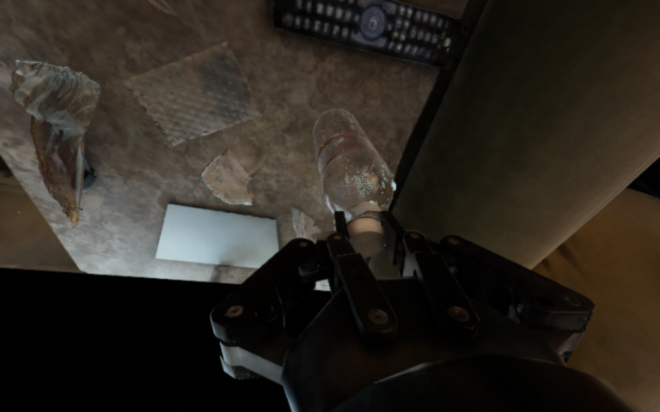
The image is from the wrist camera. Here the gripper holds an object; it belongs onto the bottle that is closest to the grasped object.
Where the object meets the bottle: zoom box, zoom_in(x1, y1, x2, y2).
zoom_in(300, 190, 400, 290)
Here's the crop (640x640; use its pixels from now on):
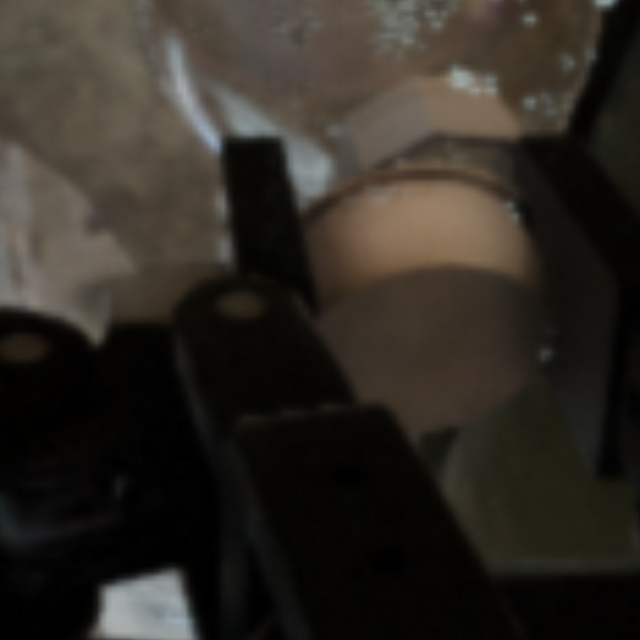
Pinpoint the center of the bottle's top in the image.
(443, 210)
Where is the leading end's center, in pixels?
(402, 261)
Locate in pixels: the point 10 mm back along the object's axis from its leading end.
(422, 327)
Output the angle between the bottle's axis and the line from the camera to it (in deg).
45°
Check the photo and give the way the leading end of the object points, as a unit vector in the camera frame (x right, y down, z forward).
[-0.11, -0.62, 0.78]
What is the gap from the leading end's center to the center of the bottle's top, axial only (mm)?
12 mm
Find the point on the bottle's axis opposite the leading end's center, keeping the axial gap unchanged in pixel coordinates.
(468, 278)
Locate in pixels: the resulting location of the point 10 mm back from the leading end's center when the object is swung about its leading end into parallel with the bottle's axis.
(423, 327)
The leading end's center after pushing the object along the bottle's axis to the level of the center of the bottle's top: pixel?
(380, 194)
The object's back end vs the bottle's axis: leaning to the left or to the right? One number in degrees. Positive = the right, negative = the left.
0
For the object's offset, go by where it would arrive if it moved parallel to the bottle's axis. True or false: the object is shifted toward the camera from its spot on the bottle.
True
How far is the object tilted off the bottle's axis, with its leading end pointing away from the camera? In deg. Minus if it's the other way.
0
